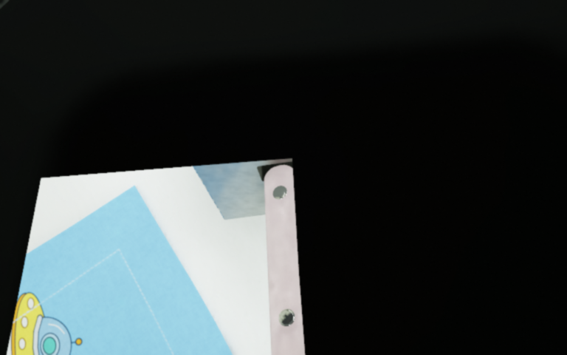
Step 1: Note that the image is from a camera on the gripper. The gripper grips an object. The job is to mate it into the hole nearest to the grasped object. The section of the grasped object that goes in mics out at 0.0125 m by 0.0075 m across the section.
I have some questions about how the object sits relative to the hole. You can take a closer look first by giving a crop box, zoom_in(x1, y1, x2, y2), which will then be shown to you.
zoom_in(210, 100, 380, 270)
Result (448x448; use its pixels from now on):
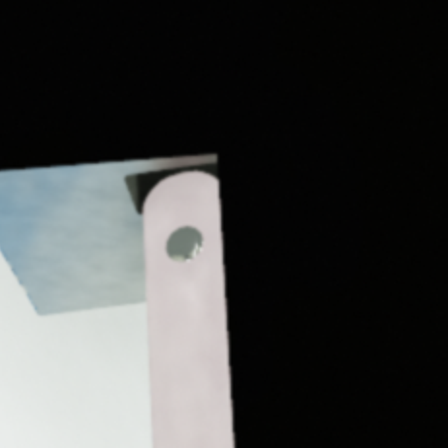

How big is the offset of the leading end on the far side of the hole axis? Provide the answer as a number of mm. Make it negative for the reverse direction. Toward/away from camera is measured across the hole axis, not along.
-2

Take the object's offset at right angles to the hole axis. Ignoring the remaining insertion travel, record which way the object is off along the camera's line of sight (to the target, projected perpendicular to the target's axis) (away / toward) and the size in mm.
Toward, 2 mm

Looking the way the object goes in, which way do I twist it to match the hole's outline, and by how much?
Clockwise, 12°

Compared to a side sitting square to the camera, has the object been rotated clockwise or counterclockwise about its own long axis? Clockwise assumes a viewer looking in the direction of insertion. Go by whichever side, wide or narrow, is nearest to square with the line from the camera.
counterclockwise
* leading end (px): [189, 183]
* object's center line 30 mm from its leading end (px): [200, 374]
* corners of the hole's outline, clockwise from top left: [122, 175], [240, 158], [250, 201], [138, 216]
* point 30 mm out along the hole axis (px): [202, 377]
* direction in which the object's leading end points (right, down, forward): [-0.06, -0.86, 0.51]
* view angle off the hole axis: 59 degrees
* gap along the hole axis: 0 mm
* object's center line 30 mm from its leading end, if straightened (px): [203, 373]
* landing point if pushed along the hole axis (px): [188, 181]
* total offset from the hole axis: 2 mm
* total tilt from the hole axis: 1 degree
